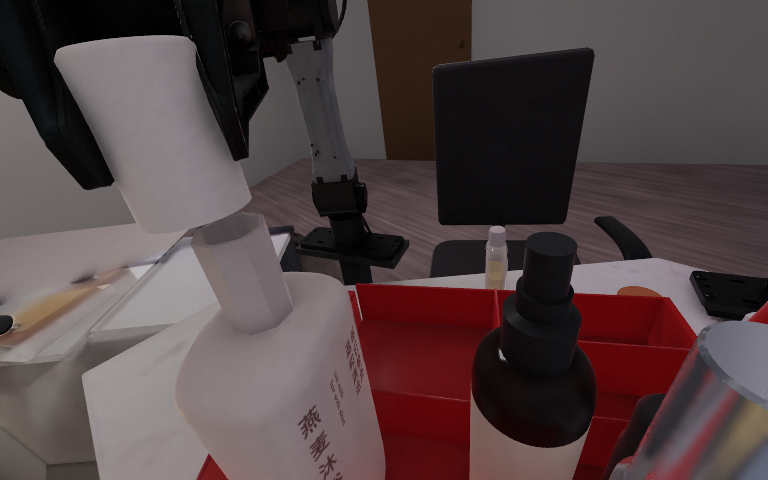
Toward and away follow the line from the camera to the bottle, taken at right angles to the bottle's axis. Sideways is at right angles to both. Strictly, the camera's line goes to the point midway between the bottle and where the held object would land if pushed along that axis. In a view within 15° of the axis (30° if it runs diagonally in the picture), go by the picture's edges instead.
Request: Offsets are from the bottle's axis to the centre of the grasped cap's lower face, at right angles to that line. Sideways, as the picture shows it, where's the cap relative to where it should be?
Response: Too far left
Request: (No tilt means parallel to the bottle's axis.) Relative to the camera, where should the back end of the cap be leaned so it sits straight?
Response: Toward the camera
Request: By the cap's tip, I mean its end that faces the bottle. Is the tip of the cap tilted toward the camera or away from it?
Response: toward
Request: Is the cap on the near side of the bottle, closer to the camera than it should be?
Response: Yes
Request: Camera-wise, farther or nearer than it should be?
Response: Nearer
